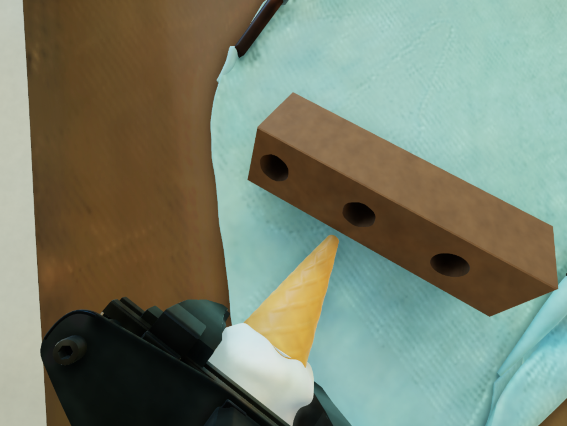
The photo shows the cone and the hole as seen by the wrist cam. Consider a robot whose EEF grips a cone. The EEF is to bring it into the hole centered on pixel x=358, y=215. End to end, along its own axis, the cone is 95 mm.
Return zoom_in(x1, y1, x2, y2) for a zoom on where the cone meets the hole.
zoom_in(240, 180, 410, 350)
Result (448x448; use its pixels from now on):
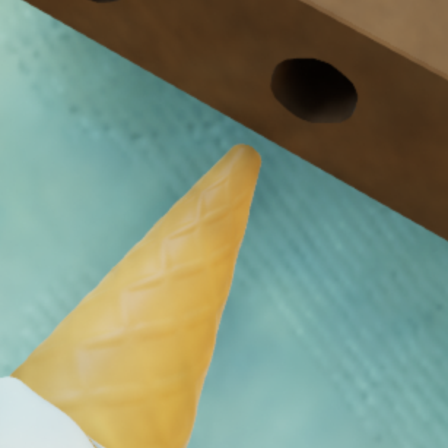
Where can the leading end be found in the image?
(250, 148)
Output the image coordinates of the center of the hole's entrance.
(312, 91)
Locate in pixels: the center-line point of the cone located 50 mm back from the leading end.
(99, 416)
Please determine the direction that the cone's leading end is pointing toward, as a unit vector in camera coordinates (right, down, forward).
[0.52, -0.78, 0.36]
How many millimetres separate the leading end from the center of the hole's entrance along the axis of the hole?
3.5 mm
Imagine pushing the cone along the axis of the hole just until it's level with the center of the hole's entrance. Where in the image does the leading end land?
(258, 133)
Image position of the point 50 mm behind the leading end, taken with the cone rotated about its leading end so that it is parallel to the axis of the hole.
(119, 408)
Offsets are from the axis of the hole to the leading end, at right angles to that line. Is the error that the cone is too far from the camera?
Yes
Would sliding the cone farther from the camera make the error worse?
Yes
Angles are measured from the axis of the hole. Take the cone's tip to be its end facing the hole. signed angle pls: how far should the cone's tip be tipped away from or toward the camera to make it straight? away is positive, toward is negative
+15.0°
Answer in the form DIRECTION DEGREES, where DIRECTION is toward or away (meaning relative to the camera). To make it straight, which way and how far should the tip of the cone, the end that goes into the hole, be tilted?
away 15.0
